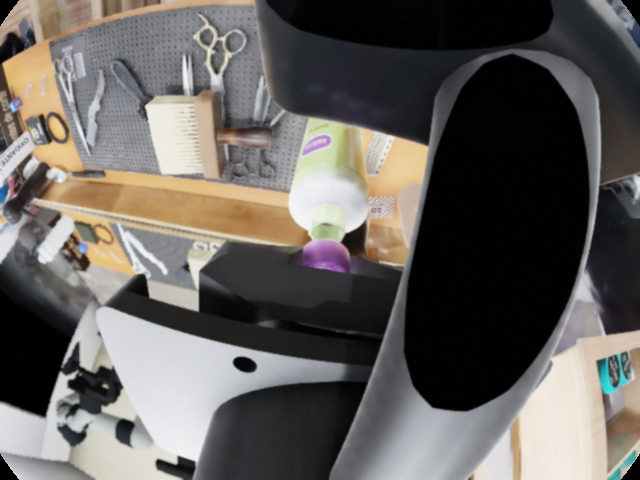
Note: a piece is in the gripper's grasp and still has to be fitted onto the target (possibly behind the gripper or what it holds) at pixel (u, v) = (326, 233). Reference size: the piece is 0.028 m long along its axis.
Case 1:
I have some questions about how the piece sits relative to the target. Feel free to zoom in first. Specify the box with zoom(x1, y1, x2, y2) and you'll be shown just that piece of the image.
zoom(280, 190, 380, 290)
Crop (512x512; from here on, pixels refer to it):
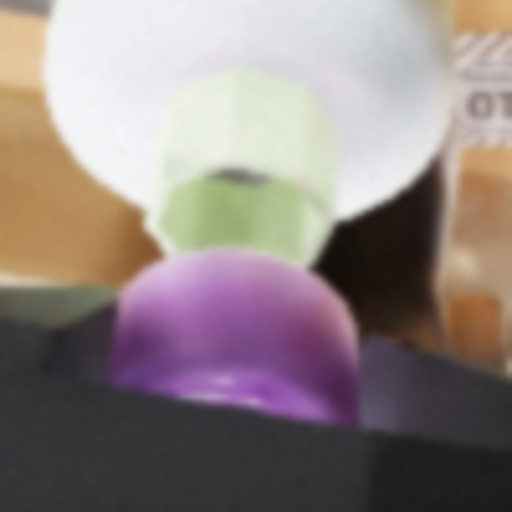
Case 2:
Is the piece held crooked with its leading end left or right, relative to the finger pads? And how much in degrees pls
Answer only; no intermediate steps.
Left, 1 degree
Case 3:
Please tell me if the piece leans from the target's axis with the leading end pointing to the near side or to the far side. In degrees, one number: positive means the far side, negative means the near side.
7
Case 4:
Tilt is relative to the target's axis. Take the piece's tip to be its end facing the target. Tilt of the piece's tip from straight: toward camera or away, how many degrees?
Away, 7°
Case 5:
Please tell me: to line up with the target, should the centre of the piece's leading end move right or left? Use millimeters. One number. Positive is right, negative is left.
0.1
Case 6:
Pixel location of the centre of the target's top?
x=239, y=224
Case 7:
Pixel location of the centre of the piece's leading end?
x=230, y=337
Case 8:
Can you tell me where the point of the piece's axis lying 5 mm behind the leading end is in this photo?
x=228, y=371
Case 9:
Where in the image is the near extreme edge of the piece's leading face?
x=237, y=243
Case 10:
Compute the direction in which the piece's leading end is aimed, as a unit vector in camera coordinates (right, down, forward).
[0.06, -0.68, 0.73]
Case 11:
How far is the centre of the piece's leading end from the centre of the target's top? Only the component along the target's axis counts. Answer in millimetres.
15.9 mm
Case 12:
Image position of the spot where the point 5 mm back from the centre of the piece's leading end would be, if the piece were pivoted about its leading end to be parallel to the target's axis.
x=227, y=374
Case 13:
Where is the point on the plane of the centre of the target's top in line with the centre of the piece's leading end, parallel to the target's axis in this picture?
x=238, y=227
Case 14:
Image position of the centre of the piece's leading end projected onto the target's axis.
x=231, y=334
